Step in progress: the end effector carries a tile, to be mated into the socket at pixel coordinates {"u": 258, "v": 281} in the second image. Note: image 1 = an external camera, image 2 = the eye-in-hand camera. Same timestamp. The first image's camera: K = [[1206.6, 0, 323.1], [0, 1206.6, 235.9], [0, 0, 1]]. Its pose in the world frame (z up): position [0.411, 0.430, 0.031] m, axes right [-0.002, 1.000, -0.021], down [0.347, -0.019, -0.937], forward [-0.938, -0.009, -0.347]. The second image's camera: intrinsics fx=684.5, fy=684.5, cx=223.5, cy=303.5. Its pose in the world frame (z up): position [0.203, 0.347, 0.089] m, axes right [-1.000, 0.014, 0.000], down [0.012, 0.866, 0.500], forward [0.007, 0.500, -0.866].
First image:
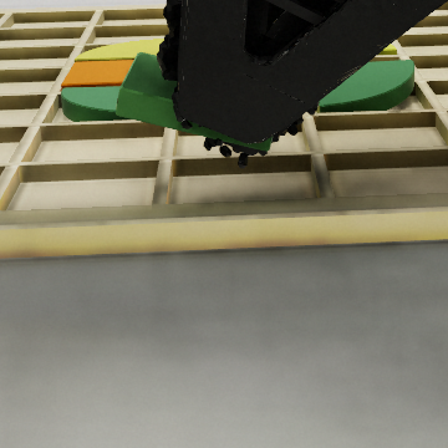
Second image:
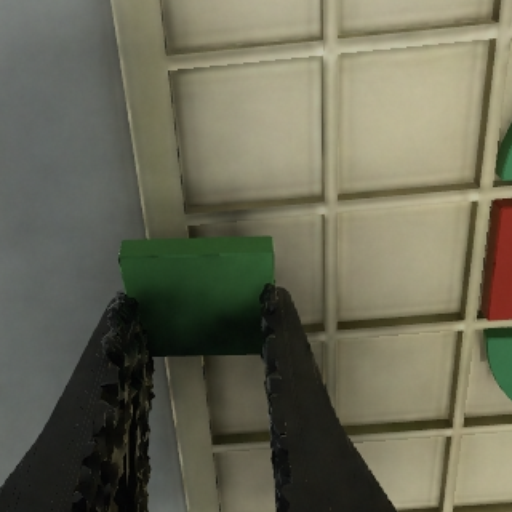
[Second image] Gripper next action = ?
Tilt the tile's tail end 15.9 degrees toward the viewer, pivoting on its leading end. Twist it 2.3 degrees anticlockwise, as seen from its tail end. Move the tile 11 mm to the right and 6 mm away from the viewer. Then guide it straight in.
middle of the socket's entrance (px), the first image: (242, 178)
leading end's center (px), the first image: (197, 112)
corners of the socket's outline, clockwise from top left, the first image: (171, 159), (312, 154), (321, 198), (163, 204)
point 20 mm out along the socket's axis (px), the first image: (237, 72)
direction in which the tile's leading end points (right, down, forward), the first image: [-0.25, 0.90, 0.35]
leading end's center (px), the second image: (202, 291)
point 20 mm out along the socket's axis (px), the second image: (263, 332)
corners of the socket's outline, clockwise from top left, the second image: (184, 224), (324, 213), (326, 332), (199, 341)
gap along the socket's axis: 16 mm
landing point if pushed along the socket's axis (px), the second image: (204, 253)
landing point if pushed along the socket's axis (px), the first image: (202, 197)
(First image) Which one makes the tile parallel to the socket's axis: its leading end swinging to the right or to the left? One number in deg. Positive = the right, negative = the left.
15.7
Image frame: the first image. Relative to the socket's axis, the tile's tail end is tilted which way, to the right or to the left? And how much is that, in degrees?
right, 15.7 degrees
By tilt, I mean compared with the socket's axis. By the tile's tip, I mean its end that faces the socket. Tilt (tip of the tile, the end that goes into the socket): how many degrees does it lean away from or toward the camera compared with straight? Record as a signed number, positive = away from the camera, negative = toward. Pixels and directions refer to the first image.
2.6°
